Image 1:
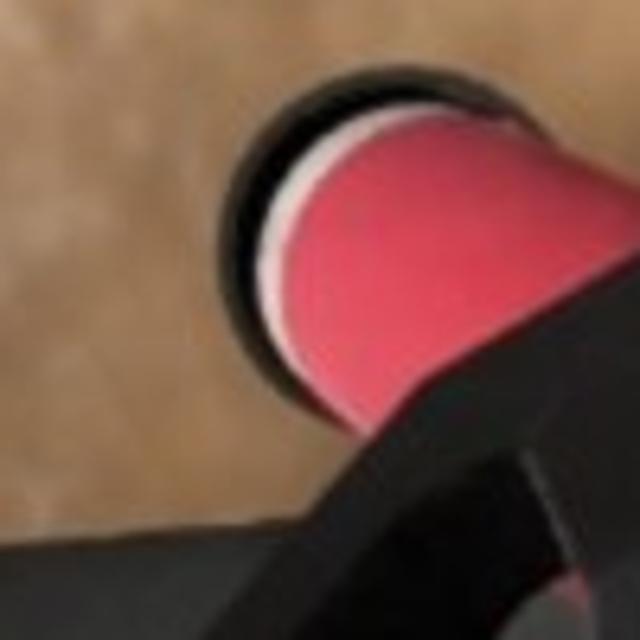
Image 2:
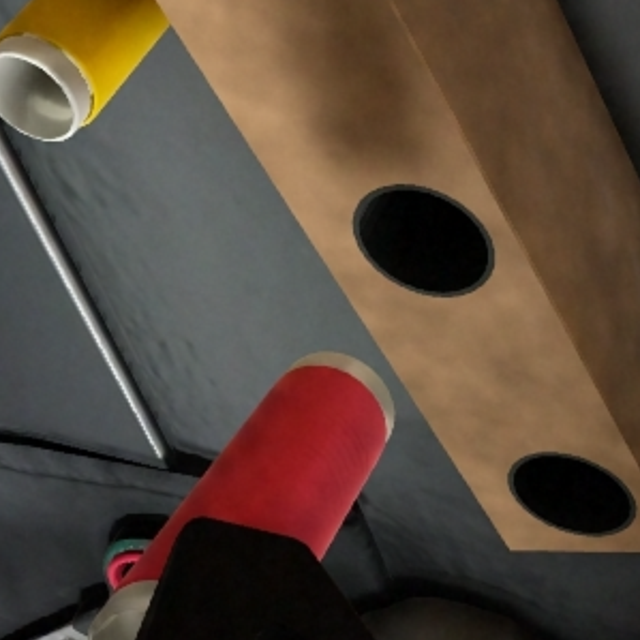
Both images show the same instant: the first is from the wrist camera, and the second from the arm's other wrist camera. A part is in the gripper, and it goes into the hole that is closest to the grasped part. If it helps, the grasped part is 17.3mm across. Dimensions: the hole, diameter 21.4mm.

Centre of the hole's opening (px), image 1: (404, 252)
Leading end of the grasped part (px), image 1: (410, 260)
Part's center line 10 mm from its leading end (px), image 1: (474, 300)
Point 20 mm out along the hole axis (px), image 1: (403, 261)
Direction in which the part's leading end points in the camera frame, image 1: [-0.37, -0.08, 0.93]
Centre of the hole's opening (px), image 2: (422, 242)
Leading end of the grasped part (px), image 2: (337, 404)
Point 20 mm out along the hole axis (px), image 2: (378, 332)
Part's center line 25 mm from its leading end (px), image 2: (272, 501)
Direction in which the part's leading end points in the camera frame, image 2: [0.32, -0.39, 0.86]
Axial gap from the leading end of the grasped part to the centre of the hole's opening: 35 mm
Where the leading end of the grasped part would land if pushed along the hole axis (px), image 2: (419, 241)
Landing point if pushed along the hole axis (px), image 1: (410, 245)
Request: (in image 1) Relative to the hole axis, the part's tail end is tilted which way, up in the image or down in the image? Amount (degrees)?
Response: Down, 10°
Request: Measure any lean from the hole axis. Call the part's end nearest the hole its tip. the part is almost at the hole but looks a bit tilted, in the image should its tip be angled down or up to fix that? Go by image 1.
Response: its tip should be angled down.
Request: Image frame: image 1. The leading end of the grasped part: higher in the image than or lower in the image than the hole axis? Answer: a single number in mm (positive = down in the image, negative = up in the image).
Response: 0
